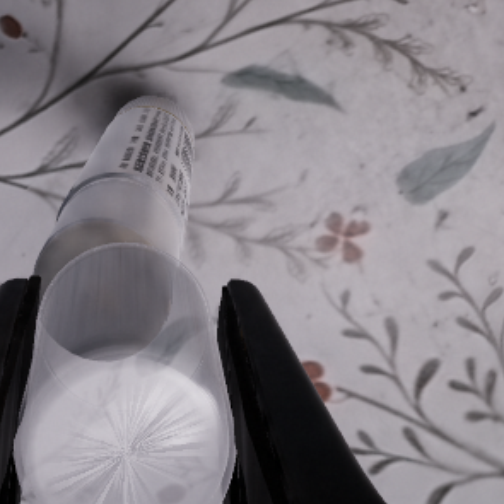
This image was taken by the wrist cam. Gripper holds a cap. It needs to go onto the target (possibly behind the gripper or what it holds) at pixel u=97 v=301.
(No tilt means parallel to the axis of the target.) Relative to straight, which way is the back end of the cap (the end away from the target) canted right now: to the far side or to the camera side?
Camera side
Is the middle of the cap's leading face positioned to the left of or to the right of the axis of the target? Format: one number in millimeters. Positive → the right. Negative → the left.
5.2
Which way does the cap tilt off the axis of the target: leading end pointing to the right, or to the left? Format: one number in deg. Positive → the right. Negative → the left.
-7.5
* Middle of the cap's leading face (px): (124, 328)
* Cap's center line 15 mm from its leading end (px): (125, 394)
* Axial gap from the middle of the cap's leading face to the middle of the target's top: 6.7 mm
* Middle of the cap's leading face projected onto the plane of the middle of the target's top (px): (130, 304)
